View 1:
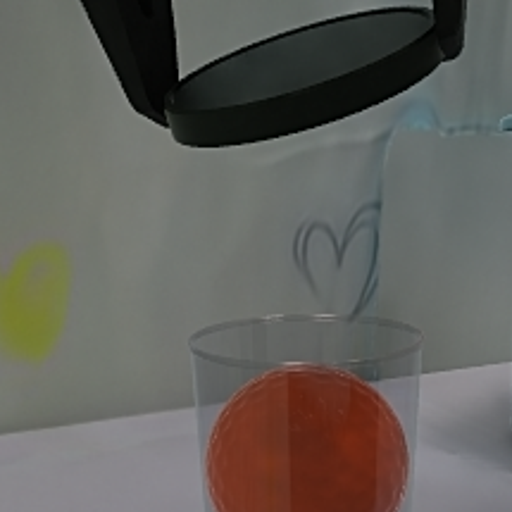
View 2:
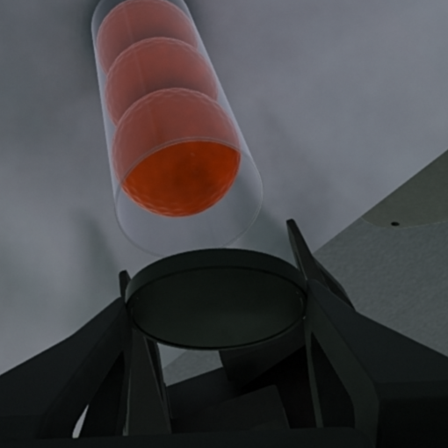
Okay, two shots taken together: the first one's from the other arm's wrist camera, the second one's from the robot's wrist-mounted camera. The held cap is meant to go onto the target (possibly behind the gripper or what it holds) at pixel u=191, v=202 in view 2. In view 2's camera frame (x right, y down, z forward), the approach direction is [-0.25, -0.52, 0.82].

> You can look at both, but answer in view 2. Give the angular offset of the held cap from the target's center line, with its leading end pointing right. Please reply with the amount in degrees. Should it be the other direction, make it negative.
13
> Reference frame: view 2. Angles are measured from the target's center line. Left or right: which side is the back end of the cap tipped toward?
Left
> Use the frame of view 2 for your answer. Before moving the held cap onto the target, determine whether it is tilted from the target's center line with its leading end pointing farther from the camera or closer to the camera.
Closer
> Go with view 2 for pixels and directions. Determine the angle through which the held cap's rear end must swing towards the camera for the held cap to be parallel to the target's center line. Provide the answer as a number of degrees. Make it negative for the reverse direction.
16
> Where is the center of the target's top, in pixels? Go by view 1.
(305, 335)
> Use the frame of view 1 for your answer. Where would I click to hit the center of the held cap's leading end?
(303, 90)
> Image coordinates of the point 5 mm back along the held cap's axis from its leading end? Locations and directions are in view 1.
(296, 56)
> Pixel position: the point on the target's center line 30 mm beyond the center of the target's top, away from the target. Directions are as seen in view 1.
(303, 159)
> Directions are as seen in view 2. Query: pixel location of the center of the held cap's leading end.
(217, 295)
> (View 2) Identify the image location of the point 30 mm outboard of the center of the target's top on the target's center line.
(209, 268)
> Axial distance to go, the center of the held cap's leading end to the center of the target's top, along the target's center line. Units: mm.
40.3 mm
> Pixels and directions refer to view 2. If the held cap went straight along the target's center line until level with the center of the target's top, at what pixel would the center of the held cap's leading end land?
(191, 203)
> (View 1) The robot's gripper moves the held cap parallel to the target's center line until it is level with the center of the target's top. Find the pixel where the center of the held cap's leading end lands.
(306, 335)
